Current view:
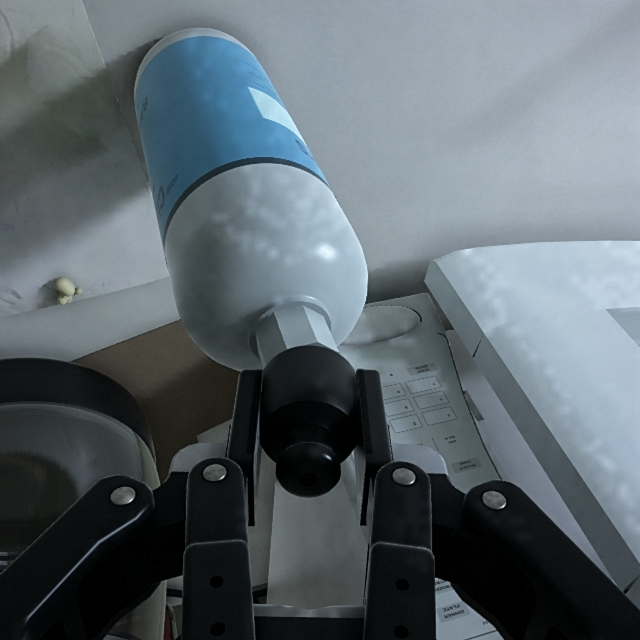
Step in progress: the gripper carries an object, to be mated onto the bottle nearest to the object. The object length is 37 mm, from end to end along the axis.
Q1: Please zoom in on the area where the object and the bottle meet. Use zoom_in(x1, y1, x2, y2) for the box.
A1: zoom_in(210, 320, 430, 540)
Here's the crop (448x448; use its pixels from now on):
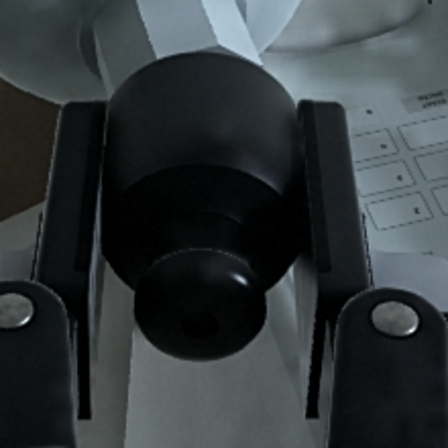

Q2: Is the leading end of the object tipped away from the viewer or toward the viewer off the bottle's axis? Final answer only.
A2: away
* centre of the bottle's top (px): [192, 104]
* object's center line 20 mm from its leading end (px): [200, 227]
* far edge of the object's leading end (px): [223, 203]
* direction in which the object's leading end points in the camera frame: [-0.01, -0.54, 0.84]
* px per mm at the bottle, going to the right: 7.1
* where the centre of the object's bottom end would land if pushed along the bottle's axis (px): [192, 104]
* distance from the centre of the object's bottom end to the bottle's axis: 0.0 mm
